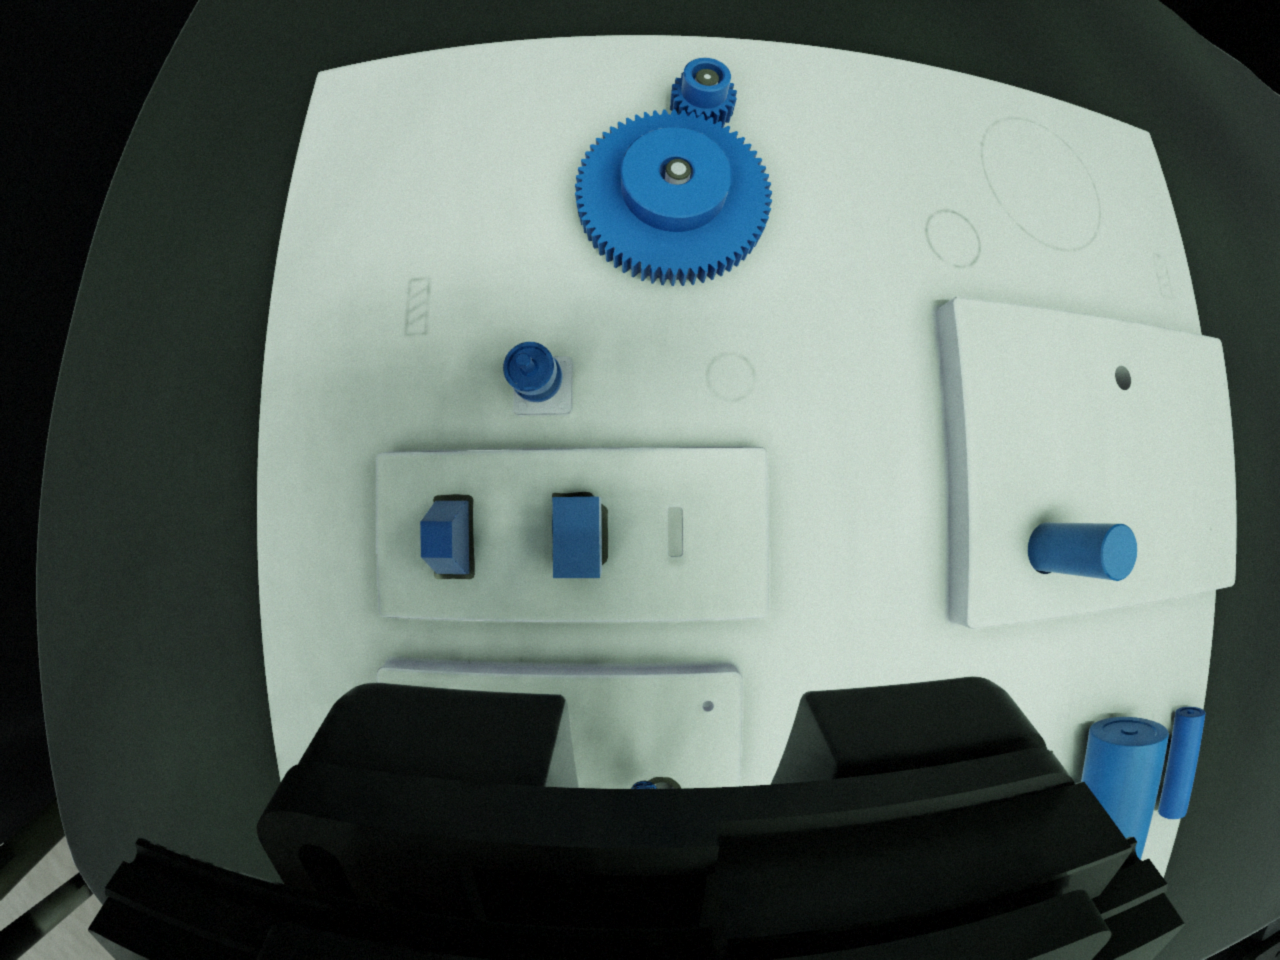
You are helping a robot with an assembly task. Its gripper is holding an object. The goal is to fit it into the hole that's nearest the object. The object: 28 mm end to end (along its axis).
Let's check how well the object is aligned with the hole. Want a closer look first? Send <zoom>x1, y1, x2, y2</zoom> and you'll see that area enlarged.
<zoom>580, 720, 680, 820</zoom>
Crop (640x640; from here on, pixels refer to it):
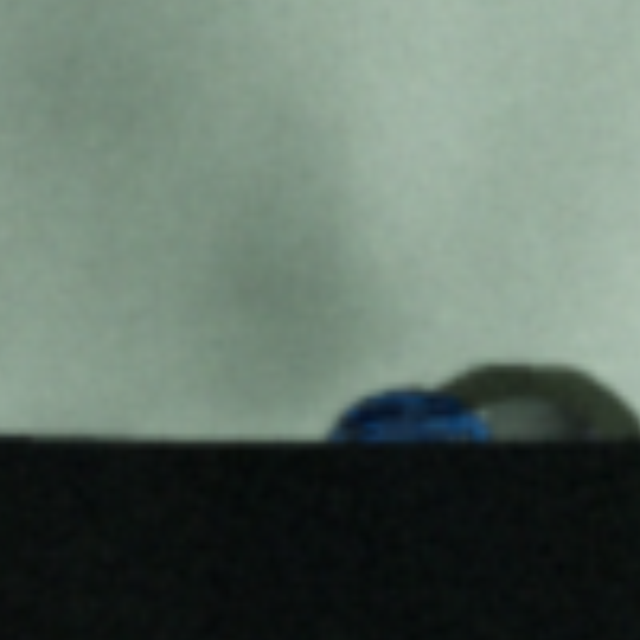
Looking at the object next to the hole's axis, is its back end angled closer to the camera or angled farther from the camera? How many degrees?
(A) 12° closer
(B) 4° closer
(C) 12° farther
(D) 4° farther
A
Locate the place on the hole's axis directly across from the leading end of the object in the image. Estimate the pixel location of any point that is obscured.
[531, 562]
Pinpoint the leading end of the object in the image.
[408, 470]
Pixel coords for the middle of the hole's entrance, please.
[522, 479]
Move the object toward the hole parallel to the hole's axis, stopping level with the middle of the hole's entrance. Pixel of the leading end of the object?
[404, 390]
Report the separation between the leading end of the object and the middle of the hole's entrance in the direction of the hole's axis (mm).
8.8 mm
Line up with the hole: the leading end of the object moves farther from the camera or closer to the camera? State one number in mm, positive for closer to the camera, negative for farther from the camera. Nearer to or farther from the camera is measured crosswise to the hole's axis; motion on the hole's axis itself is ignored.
-5.3
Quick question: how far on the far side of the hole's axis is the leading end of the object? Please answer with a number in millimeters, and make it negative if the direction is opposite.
-5.3
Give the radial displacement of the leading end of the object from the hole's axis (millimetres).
7.4 mm
